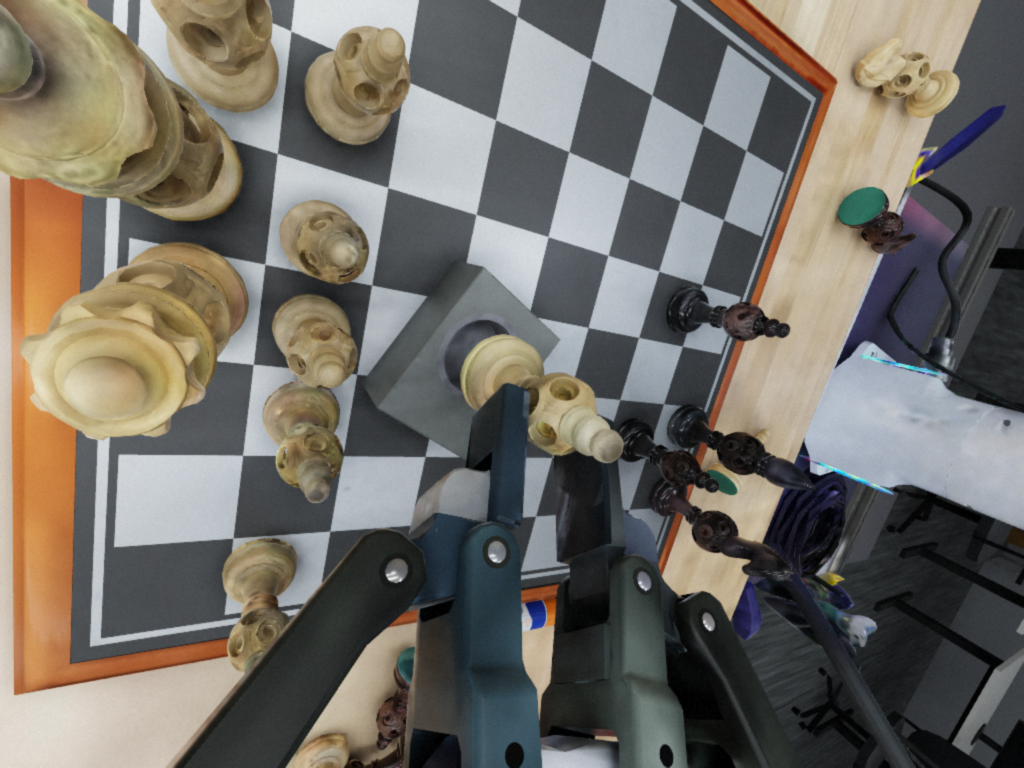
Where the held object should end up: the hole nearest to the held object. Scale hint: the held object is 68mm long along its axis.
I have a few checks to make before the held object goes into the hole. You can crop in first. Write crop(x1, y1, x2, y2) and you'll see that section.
crop(380, 200, 700, 520)
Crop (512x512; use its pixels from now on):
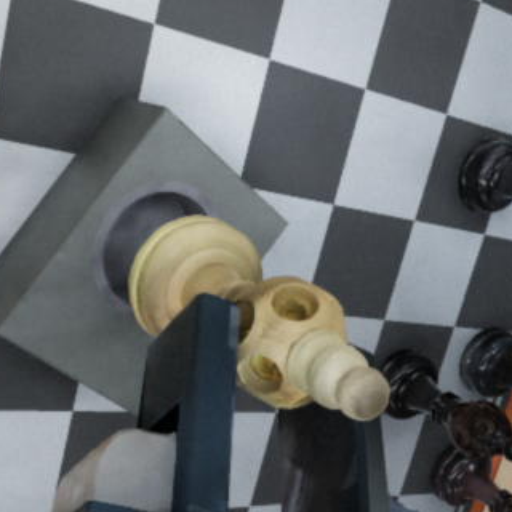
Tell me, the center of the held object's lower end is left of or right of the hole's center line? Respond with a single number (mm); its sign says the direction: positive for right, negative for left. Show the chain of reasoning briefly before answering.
Leading end at (188, 279), hole at (161, 252)
Gap along the axis ≈ 31.5 mm
Pushed straight in, it lands at (134, 243)
Its miss has a component of 26.6 px left
Scale that way ≈ 3.64 px/mm
Offset = 26.6 / 3.64 = 7.3 mm
So: -7.3
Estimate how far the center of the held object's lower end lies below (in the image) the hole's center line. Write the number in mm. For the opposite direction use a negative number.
-3.5
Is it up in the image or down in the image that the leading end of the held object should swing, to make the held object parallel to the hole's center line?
up
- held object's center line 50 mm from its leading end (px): (312, 358)
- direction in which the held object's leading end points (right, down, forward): [-0.42, -0.27, 0.87]
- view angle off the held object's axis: 28°
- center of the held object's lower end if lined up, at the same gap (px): (218, 288)
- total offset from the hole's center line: 8.1 mm
